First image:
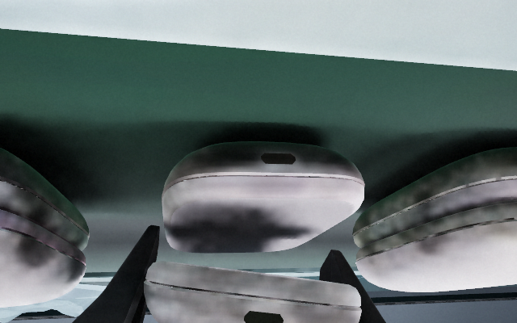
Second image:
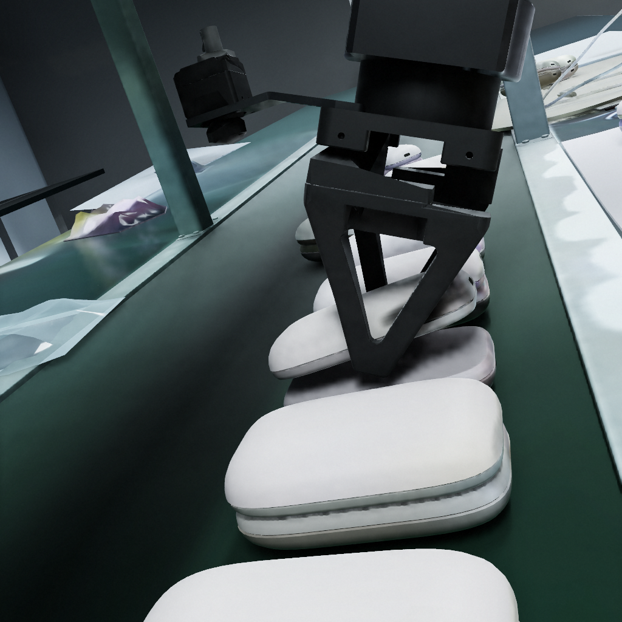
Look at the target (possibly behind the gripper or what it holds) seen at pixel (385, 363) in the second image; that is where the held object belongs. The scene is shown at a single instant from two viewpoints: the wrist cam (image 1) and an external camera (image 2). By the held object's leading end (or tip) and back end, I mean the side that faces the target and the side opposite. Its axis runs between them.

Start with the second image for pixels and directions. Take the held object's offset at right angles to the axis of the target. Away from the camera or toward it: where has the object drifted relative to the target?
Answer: Away from it

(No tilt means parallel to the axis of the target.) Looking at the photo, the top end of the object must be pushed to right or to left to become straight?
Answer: right

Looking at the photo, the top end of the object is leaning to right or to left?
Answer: left

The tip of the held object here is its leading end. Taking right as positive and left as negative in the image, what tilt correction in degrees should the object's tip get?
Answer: -5°

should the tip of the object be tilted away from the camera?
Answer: yes

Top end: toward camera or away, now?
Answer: away

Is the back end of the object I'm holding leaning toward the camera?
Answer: No.
